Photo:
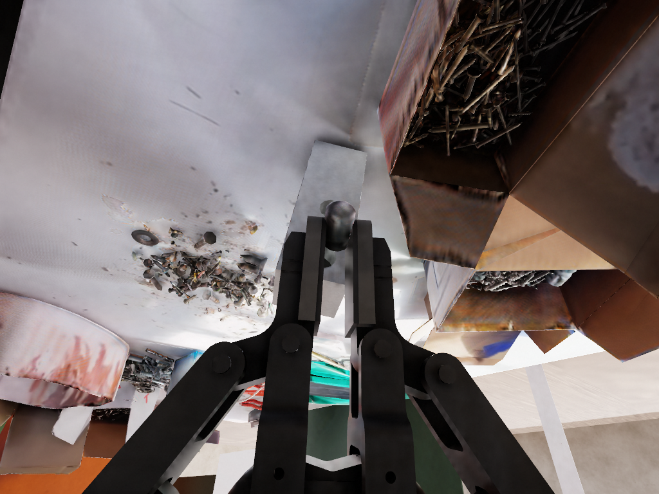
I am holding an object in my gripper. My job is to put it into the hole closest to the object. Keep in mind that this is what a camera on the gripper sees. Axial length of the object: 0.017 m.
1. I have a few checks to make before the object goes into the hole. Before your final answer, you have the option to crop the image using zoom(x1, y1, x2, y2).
zoom(220, 160, 390, 330)
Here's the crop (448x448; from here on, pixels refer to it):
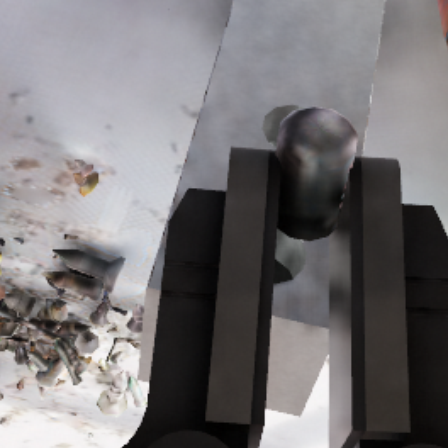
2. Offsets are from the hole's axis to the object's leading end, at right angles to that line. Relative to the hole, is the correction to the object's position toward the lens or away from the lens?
Away from the lens
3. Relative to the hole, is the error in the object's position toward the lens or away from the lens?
Toward the lens
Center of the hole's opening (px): (269, 252)
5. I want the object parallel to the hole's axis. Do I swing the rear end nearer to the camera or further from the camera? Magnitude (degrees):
Further, 1°
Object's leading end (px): (305, 211)
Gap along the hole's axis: 25 mm
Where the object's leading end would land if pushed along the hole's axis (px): (276, 303)
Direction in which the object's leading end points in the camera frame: [-0.08, 0.58, 0.81]
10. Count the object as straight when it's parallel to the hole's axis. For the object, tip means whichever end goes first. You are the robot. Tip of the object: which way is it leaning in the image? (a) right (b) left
a
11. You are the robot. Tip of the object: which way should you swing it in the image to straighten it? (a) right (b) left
b
